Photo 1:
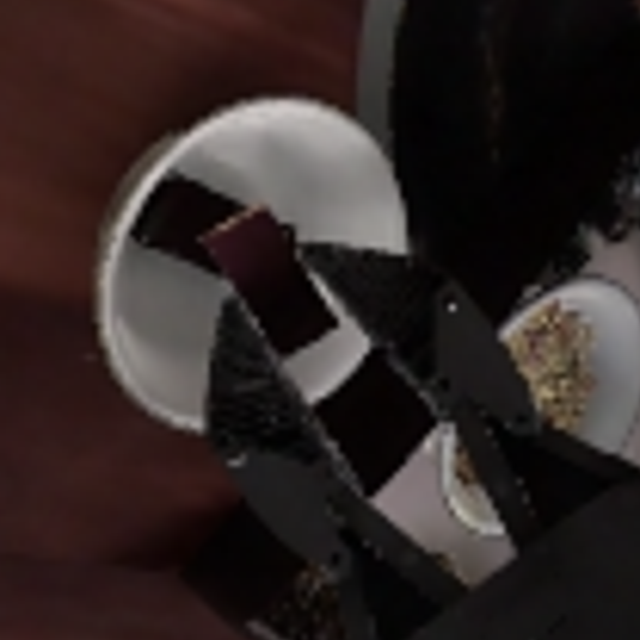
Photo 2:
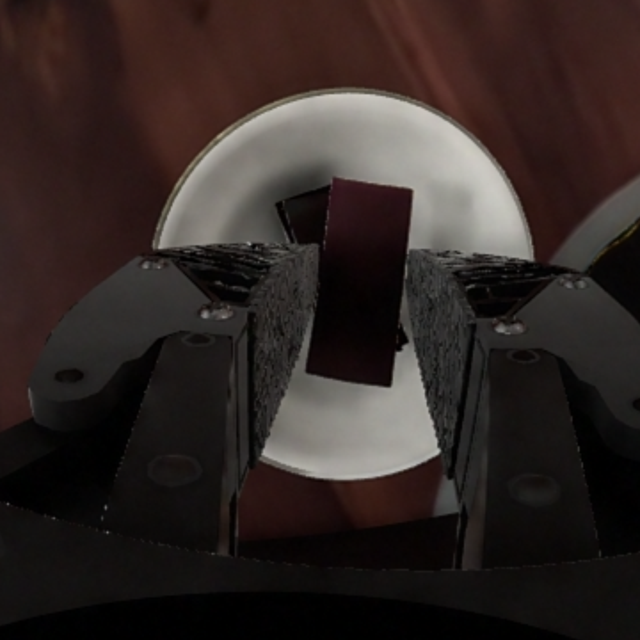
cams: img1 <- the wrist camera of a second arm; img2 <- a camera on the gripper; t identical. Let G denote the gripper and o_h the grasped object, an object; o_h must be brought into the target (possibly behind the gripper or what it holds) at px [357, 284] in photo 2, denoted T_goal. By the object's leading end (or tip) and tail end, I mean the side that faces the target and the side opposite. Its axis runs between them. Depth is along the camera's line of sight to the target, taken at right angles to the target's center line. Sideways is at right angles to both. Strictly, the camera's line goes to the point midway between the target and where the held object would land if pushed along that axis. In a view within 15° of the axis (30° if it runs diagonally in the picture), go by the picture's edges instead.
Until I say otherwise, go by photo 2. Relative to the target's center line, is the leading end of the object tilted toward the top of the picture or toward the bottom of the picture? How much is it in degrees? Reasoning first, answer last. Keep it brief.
Leading end at (361, 281)
10 mm back along its center line: (362, 278)
If it were straight, that would be at (372, 282)
The difference has a component of 3.8 px toward the top of the picture
At about 4.18 px/mm, that's 3.8 / 4.18 = 0.9 mm
Its tail end leans asin(0.9 / 10) = 5° that way, so its leading end points toward the bottom of the picture
Final answer: 5° down

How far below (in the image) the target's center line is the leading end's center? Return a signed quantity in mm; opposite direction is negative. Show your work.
Leading end at (361, 281), target at (357, 284)
Gap along the axis ≈ 8.0 mm
Pushed straight in, it lands at (354, 280)
Its miss has a component of 3.7 px toward the top of the picture
Scale that way ≈ 3.7 px/mm
Offset = 3.7 / 3.7 = 1.0 mm
Final answer: -1.0

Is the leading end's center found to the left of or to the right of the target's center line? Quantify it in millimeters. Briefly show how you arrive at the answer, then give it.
Leading end at (361, 281), target at (357, 284)
Gap along the axis ≈ 8.0 mm
Pushed straight in, it lands at (354, 280)
Its miss has a component of 3.6 px to the left
Scale that way ≈ 3.61 px/mm
Offset = 3.6 / 3.61 = 1.0 mm
Final answer: 1.0 mm left
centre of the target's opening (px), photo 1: (262, 273)
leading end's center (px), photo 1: (272, 282)
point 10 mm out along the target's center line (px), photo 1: (279, 283)
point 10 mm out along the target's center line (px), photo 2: (367, 285)
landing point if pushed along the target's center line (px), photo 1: (258, 273)
